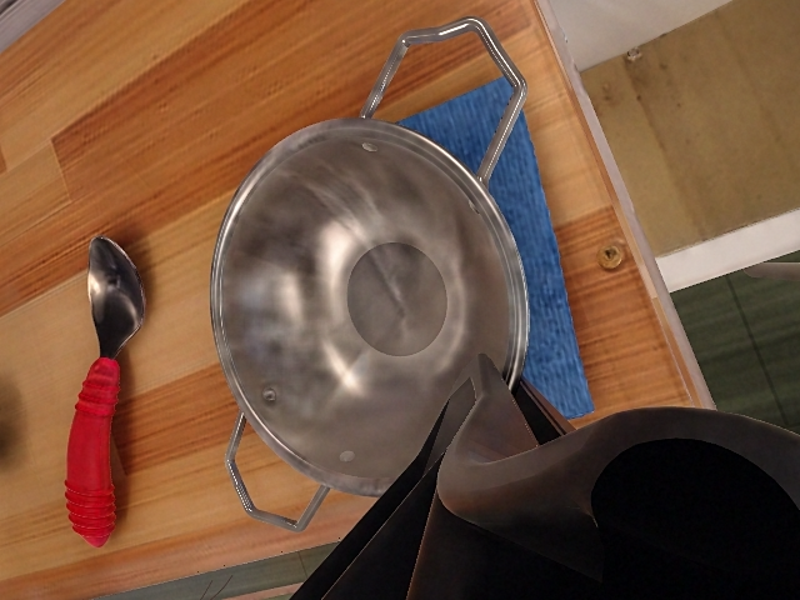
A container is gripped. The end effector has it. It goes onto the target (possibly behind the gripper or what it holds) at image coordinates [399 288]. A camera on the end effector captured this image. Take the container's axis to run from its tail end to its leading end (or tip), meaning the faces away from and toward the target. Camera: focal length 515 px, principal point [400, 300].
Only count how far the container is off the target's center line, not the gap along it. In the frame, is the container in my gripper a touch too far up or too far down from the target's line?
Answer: down
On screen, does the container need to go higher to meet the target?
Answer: Yes
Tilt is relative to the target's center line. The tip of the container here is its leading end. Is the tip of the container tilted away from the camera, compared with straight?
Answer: No
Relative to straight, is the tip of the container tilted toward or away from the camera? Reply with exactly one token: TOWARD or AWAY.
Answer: TOWARD
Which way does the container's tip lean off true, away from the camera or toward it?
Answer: Toward
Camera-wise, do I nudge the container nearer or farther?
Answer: farther
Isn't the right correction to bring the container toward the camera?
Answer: No
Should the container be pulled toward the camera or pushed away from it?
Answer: pushed
